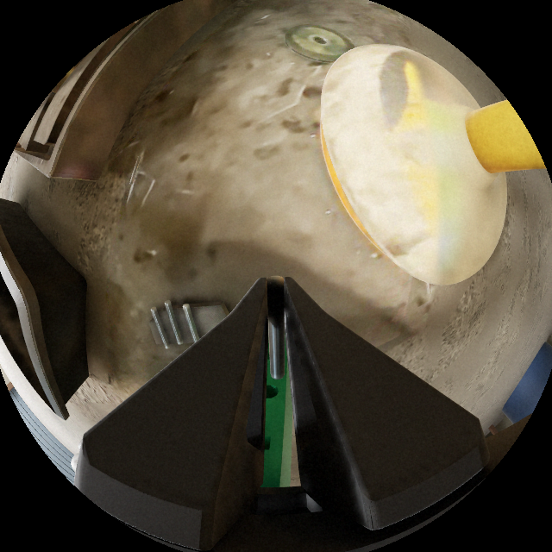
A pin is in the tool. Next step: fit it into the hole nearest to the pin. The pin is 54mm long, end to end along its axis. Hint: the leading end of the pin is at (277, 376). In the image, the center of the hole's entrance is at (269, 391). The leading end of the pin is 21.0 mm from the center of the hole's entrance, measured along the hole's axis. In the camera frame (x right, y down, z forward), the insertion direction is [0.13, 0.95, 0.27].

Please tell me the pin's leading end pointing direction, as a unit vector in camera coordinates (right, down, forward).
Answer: [0.02, 0.96, 0.28]

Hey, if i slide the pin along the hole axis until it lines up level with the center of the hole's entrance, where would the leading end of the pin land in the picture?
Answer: (282, 400)

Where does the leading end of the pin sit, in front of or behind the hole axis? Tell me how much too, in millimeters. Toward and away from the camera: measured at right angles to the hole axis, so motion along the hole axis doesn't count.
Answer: 9 mm in front

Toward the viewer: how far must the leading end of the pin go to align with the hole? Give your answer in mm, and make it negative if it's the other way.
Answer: -9

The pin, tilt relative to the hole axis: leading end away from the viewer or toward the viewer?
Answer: Away

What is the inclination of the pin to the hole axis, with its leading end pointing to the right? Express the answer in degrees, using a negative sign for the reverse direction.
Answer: -6

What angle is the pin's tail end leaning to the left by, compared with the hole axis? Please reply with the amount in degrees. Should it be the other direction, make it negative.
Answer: -6
